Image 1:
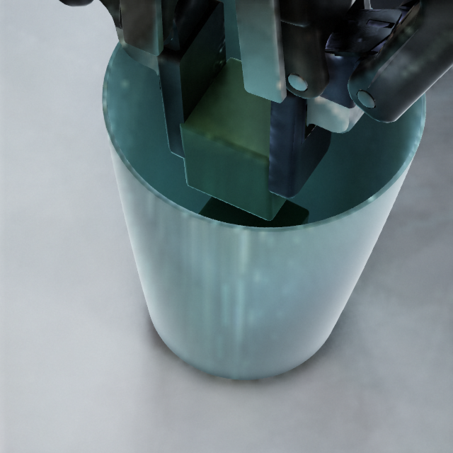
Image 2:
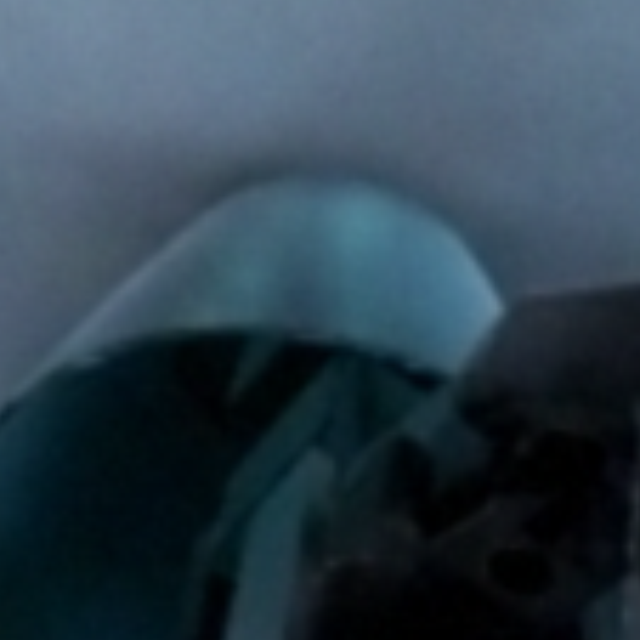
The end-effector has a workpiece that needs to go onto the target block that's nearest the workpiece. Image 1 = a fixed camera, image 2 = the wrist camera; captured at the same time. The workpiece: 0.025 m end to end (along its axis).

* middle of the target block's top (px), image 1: [247, 220]
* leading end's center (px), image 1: [252, 170]
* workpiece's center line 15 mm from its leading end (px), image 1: [250, 133]
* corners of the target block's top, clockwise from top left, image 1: [229, 169], [311, 209], [265, 275], [181, 233]
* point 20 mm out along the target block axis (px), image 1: [251, 174]
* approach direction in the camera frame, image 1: [-0.05, 0.59, 0.80]
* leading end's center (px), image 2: [355, 466]
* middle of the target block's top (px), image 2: [339, 403]
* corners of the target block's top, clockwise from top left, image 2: [325, 293], [458, 394], [352, 504], [223, 411]
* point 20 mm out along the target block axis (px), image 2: [330, 470]
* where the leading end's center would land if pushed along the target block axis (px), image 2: [361, 408]
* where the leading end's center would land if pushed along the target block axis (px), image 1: [248, 210]

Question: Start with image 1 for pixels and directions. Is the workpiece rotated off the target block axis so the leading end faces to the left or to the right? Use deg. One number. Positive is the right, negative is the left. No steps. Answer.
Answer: 6

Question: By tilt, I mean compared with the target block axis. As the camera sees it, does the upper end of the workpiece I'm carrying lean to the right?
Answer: No

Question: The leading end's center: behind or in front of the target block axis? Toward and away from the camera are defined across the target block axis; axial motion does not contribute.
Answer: behind

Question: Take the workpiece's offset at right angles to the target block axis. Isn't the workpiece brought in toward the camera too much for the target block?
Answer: No

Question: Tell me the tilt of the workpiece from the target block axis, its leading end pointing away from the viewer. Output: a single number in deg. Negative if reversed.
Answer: 1

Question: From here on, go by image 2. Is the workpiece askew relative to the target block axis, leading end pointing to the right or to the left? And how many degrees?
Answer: 0°
